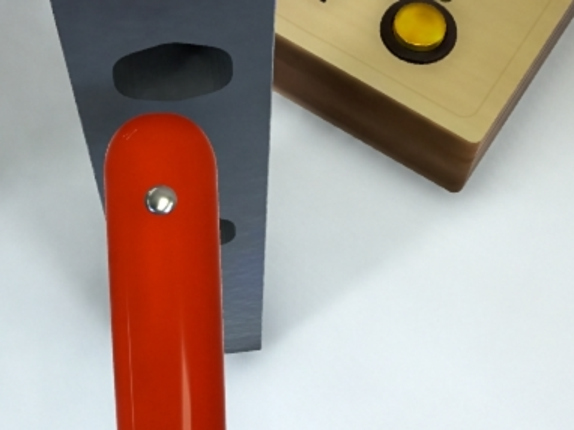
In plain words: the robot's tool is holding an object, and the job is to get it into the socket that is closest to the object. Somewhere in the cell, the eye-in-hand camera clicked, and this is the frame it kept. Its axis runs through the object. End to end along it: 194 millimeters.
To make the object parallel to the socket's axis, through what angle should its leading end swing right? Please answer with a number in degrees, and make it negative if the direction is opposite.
-4
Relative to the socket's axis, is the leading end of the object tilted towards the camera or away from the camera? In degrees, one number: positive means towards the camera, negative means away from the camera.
4
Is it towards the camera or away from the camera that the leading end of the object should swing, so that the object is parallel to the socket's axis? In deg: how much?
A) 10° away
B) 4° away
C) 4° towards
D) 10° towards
B
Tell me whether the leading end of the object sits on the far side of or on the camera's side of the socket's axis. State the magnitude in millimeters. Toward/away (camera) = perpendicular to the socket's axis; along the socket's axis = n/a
6.0 mm to the camera's side
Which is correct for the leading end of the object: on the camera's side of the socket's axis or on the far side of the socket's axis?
Camera's side
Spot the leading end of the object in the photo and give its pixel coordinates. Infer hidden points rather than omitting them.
(158, 116)
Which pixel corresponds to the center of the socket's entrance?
(173, 73)
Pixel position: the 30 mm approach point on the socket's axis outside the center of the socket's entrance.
(192, 232)
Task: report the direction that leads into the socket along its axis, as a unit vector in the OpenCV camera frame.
[-0.13, -0.93, 0.33]
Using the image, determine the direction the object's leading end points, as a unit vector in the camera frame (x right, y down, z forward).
[-0.07, -0.96, 0.28]
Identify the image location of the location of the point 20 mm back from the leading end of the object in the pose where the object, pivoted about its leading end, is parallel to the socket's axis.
(171, 228)
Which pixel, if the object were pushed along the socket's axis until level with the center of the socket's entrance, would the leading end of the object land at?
(151, 53)
